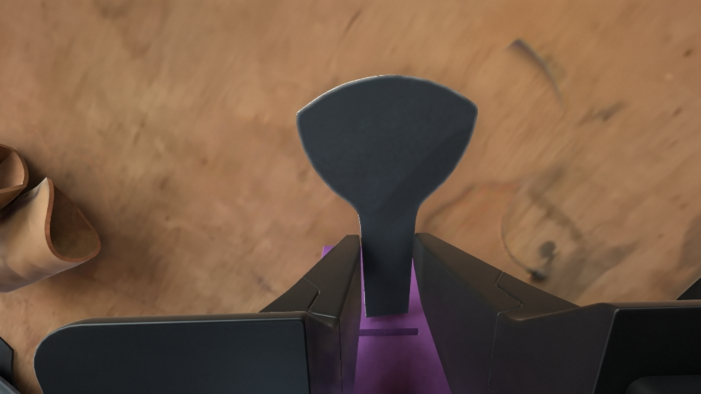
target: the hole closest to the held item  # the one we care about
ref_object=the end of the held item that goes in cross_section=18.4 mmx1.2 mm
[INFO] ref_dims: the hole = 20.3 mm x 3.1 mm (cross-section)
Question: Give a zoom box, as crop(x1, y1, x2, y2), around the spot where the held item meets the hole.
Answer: crop(190, 64, 520, 394)
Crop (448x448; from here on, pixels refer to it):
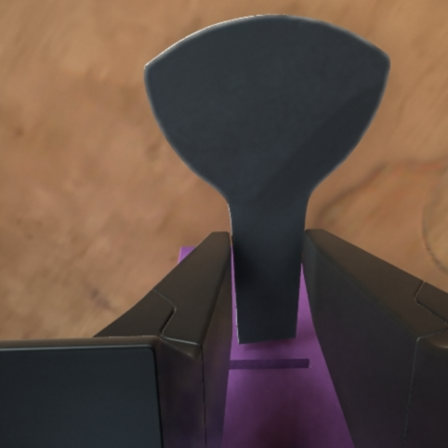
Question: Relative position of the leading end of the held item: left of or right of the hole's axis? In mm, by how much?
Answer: right, 0.4 mm
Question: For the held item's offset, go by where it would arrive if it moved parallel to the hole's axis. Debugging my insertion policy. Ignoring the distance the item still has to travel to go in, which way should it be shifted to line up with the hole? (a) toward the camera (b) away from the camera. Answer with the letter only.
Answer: a
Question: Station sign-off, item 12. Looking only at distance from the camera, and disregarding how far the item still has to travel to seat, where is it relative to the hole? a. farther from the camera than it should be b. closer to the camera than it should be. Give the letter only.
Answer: a
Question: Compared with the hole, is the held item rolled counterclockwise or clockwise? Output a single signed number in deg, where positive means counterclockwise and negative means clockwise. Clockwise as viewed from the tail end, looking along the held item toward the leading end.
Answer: 8
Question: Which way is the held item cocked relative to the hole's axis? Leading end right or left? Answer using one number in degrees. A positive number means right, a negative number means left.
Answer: 0
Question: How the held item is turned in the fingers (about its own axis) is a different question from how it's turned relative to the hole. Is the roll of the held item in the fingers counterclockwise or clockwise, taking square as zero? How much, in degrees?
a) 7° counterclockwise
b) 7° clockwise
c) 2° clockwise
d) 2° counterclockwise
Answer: a
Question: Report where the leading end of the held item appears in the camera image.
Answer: (266, 339)
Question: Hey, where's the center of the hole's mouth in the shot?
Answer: (265, 364)
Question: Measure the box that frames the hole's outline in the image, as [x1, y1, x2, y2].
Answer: [220, 358, 311, 369]
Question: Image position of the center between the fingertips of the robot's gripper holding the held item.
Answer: (260, 253)
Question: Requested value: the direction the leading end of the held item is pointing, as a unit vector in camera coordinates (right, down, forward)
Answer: [0.03, 0.94, 0.34]
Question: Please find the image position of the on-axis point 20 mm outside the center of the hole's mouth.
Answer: (265, 287)
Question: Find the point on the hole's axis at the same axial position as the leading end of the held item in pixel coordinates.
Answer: (265, 357)
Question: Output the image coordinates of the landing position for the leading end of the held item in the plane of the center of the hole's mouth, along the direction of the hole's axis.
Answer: (266, 346)
